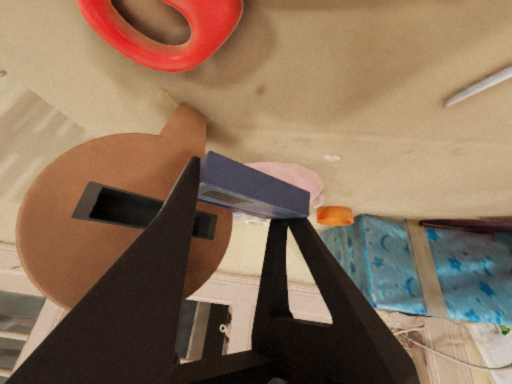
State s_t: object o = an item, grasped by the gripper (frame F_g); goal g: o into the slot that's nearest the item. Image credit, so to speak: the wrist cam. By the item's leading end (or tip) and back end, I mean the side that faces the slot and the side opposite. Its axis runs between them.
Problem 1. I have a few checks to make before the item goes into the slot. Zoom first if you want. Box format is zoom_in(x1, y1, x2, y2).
zoom_in(10, 74, 320, 384)
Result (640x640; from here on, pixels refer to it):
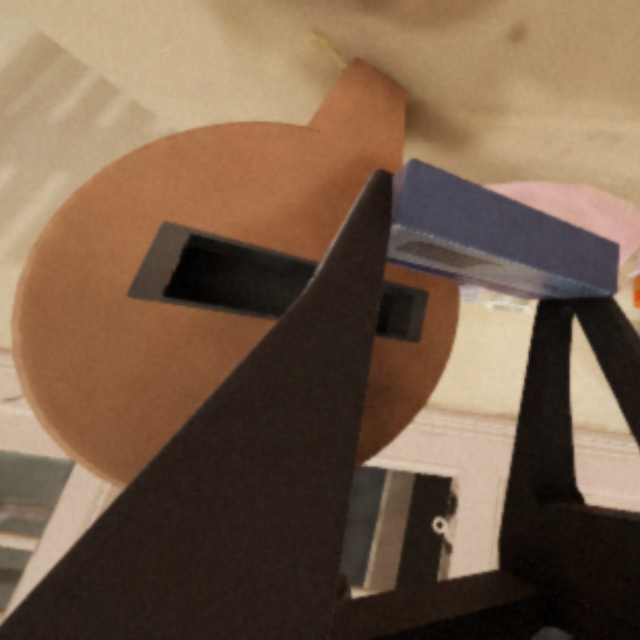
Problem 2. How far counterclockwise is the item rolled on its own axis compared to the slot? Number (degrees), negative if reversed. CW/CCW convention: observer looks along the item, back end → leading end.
-0.6
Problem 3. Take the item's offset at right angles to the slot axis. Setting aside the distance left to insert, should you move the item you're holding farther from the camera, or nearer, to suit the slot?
Nearer
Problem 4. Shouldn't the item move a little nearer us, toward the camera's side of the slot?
Yes
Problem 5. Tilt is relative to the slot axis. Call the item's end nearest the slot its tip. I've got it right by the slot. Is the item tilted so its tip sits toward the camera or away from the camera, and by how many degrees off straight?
Tip away from the camera, 12.2°
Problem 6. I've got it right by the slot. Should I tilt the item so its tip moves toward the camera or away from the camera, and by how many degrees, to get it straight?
Tip toward the camera, 12.2°
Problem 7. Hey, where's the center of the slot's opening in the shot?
[316, 293]
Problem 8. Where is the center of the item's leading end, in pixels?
[454, 258]
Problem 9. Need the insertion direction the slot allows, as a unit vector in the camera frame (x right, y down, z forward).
[-0.70, 0.18, 0.69]
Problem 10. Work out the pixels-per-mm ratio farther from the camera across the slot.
4.3
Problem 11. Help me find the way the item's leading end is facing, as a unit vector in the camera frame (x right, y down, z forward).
[-0.53, 0.18, 0.83]
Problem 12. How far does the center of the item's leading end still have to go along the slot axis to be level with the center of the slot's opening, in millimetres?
18.8 mm
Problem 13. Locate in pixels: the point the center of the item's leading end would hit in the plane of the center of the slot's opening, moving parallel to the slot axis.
[419, 267]
